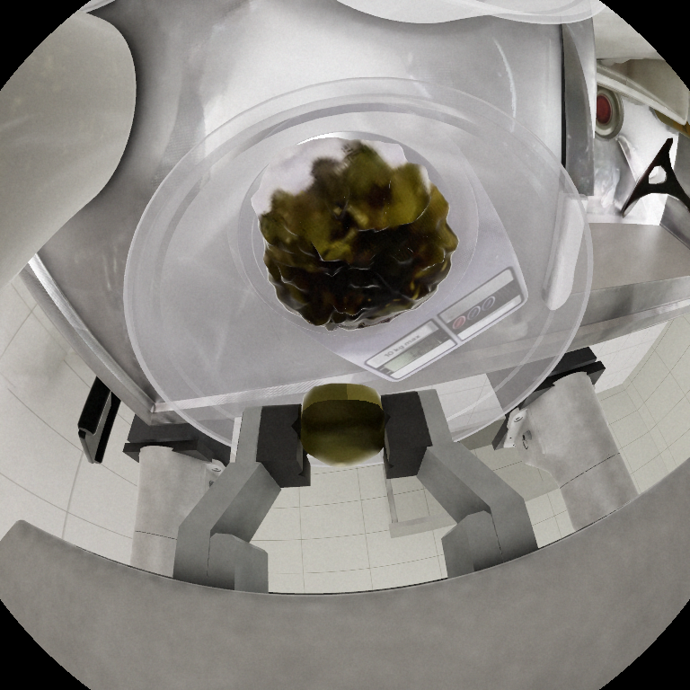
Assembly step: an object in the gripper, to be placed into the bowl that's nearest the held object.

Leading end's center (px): (340, 414)
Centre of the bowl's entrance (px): (381, 373)
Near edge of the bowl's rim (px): (350, 95)
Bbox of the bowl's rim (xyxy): [134, 97, 585, 464]
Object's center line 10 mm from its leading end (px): (342, 444)
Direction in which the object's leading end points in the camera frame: [-0.06, -0.61, 0.79]
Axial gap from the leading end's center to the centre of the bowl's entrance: 14.1 mm
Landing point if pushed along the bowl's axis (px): (336, 374)

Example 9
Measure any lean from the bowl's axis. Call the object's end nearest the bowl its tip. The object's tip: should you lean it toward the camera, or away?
toward

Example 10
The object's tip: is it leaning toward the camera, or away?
away

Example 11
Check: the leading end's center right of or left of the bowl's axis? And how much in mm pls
Left, 13.4 mm

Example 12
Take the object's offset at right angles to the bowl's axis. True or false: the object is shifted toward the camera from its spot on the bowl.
True
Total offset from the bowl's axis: 13.8 mm
